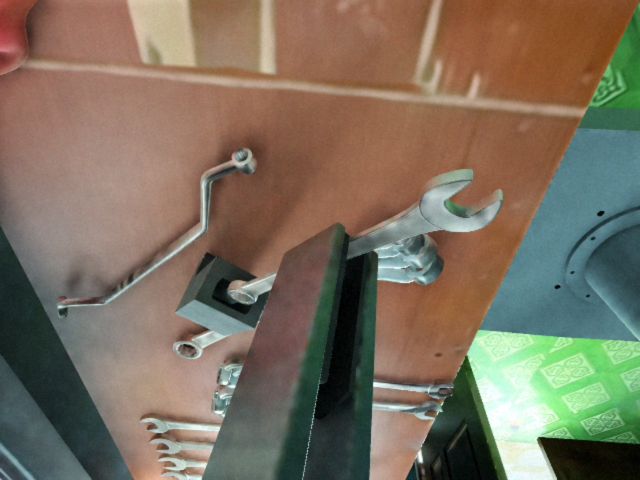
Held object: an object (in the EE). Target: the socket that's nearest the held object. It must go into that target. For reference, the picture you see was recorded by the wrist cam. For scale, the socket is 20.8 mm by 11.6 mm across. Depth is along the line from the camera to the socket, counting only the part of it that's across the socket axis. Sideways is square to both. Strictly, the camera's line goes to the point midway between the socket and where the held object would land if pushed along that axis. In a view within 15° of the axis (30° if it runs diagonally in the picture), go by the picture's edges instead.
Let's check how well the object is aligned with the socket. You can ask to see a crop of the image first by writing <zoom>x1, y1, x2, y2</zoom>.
<zoom>180, 260, 280, 360</zoom>
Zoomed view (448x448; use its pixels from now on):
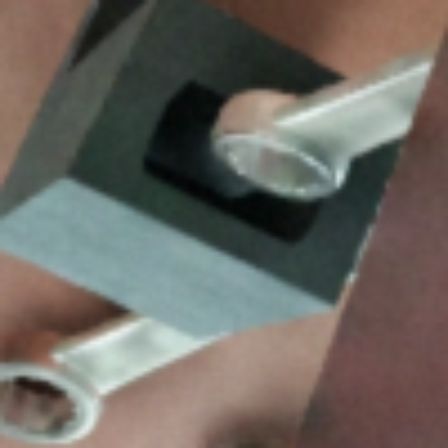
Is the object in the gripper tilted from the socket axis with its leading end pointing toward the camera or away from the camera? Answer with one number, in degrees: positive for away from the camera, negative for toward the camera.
-13
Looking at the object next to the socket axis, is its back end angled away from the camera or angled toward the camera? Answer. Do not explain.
away
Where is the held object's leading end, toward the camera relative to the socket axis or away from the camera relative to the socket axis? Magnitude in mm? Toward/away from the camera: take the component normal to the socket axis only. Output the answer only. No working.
away, 0.2 mm
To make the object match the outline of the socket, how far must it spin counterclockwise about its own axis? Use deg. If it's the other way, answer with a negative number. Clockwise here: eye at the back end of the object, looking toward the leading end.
-1
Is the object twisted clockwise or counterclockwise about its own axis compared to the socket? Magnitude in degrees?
counterclockwise, 1 deg
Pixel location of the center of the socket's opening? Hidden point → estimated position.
(241, 163)
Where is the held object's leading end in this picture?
(247, 160)
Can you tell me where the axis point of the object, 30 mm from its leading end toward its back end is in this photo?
(398, 96)
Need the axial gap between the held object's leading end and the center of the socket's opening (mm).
1.5 mm
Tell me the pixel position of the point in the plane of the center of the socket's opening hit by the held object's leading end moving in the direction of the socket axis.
(243, 162)
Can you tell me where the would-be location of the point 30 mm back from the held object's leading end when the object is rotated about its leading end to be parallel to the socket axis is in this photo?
(340, 113)
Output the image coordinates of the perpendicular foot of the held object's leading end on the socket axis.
(245, 161)
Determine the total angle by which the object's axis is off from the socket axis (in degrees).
13 deg
